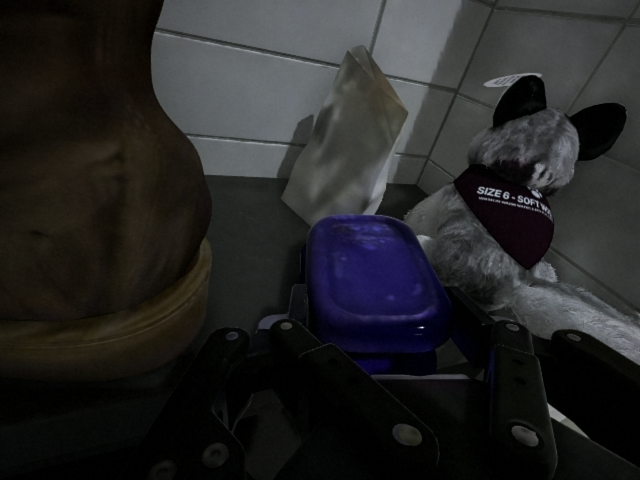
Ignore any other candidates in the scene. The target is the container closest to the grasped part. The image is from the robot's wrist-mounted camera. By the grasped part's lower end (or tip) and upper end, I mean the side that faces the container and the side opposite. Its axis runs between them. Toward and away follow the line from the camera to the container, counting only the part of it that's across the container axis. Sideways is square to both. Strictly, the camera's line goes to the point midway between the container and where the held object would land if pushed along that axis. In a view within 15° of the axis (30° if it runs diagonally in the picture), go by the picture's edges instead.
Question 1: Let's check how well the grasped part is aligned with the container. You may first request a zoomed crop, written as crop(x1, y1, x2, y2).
crop(150, 140, 470, 460)
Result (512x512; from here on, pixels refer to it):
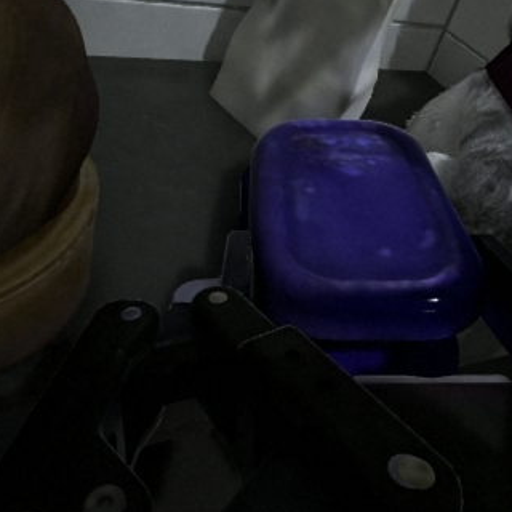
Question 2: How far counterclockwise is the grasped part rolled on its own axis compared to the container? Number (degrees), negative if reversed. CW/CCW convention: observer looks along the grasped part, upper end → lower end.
-1
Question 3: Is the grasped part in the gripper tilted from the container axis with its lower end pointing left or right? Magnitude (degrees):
Right, 12°
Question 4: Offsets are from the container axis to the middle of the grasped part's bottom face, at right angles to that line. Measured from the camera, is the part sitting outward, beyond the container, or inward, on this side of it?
Outward
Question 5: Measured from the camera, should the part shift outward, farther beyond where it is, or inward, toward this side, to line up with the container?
Inward
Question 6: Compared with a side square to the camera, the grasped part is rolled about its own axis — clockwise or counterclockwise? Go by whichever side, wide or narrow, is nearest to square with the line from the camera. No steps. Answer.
Counterclockwise
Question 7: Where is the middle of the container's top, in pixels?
[337, 249]
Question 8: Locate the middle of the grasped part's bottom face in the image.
[349, 211]
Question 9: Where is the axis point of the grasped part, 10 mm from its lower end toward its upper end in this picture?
[352, 188]
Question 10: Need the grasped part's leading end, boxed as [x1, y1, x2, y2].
[246, 135, 484, 340]
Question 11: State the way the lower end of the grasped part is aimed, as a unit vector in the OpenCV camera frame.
[-0.02, 0.84, 0.54]
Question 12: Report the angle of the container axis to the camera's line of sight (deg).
48°
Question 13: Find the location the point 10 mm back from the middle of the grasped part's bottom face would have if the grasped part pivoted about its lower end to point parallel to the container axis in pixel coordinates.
[357, 190]
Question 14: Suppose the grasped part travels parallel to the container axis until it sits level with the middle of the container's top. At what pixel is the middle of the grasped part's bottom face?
[337, 240]
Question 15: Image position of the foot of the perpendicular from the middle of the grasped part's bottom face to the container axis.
[349, 220]
